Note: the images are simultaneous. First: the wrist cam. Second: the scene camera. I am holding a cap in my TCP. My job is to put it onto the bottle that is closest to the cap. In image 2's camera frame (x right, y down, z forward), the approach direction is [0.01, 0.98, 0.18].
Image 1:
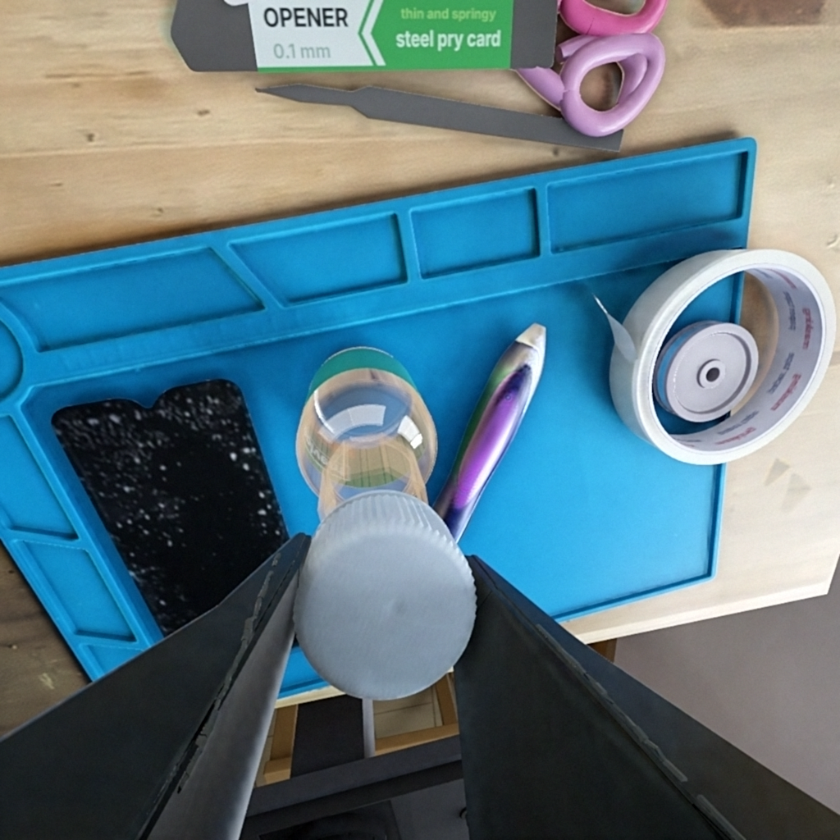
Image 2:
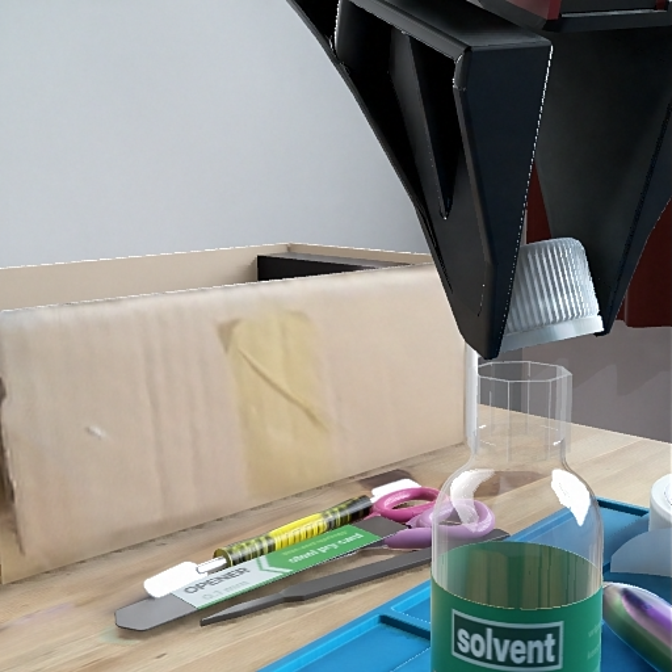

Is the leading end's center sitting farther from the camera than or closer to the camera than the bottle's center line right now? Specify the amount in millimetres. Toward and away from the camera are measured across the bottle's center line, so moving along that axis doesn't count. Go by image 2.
Closer, 3.6 mm

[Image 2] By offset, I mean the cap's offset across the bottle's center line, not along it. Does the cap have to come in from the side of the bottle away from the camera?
No

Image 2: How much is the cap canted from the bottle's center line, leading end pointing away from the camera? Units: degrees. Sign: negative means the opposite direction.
-11

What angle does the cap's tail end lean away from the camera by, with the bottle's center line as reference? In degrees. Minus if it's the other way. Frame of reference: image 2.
11

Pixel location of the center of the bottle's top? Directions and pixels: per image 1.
(376, 517)

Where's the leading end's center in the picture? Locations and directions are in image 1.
(381, 561)

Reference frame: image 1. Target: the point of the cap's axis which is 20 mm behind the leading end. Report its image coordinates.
(386, 604)

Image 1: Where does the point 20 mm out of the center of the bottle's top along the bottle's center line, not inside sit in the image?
(382, 576)

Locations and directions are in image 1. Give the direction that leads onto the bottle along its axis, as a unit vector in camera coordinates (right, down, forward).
[-0.16, -0.34, 0.93]

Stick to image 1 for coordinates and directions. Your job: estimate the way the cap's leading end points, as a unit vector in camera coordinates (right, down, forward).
[-0.13, -0.05, 0.99]

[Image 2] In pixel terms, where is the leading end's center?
(539, 344)

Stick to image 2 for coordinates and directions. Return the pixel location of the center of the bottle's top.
(519, 371)

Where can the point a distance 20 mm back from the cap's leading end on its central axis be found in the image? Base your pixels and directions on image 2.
(522, 266)

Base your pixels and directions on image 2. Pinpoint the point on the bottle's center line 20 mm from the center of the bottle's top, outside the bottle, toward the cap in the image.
(520, 293)

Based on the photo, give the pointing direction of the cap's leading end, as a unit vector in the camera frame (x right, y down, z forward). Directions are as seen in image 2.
[0.21, 0.98, -0.05]

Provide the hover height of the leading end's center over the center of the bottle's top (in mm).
7.8 mm

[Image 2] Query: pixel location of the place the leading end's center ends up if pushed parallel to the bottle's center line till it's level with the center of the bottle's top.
(539, 374)

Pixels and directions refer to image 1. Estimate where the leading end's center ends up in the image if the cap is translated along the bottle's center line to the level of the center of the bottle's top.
(379, 539)
